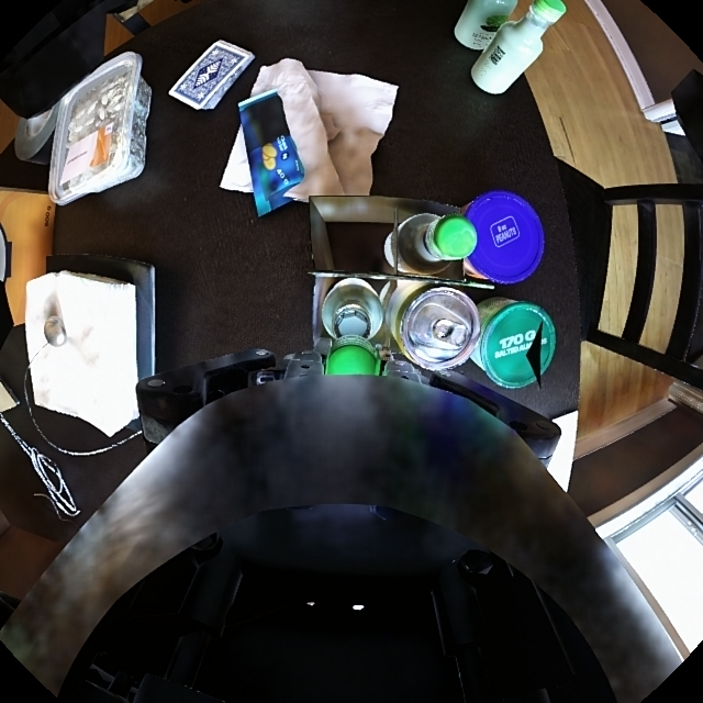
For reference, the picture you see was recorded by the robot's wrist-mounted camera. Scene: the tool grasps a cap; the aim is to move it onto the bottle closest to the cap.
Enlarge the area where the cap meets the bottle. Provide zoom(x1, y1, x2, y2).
zoom(280, 270, 420, 410)
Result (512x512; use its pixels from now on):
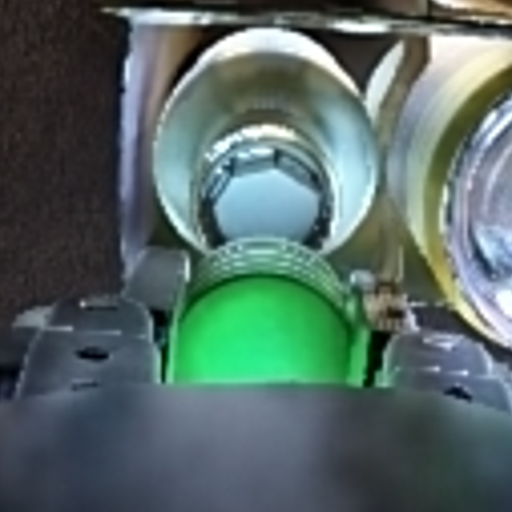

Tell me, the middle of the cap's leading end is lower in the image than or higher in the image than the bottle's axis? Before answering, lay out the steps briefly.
Leading end at (262,318), bottle at (266,226)
Gap along the axis ≈ 6.1 mm
Pushed straight on, it lands at (263,307)
Its miss has a component of 80.9 px down in the image
Scale that way ≈ 6.3 px/mm
Offset = 80.9 / 6.3 = 12.8 mm
Final answer: Lower

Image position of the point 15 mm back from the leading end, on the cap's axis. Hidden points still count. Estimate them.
(261,354)

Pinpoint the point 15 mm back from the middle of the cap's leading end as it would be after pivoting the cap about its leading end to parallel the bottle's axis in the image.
(262,349)
